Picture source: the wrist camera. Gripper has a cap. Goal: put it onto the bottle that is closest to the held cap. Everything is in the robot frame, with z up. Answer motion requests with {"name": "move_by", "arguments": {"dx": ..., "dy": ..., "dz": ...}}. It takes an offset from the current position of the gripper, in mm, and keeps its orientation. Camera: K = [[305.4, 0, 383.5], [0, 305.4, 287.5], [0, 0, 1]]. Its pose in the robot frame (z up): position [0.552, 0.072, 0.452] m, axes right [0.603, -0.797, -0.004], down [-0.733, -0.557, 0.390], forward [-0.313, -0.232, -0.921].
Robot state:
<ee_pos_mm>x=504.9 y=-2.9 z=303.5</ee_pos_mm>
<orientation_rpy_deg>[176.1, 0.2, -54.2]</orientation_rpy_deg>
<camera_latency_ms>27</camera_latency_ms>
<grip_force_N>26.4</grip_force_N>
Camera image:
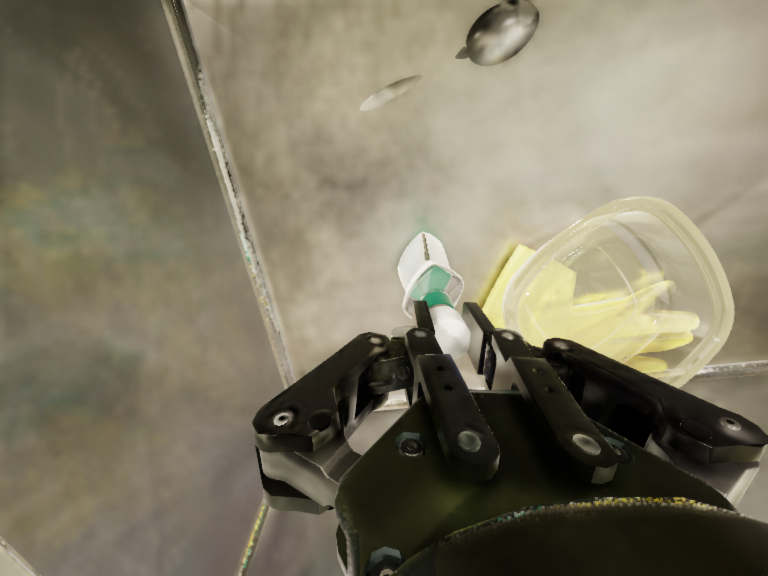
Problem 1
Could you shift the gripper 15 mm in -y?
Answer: {"name": "move_by", "arguments": {"dx": 0.0, "dy": -15.0, "dz": 0.0}}
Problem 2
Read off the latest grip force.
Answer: 26.4 N
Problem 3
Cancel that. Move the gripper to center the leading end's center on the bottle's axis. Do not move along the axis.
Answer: {"name": "move_by", "arguments": {"dx": -0.7, "dy": -2.2, "dz": 0.0}}
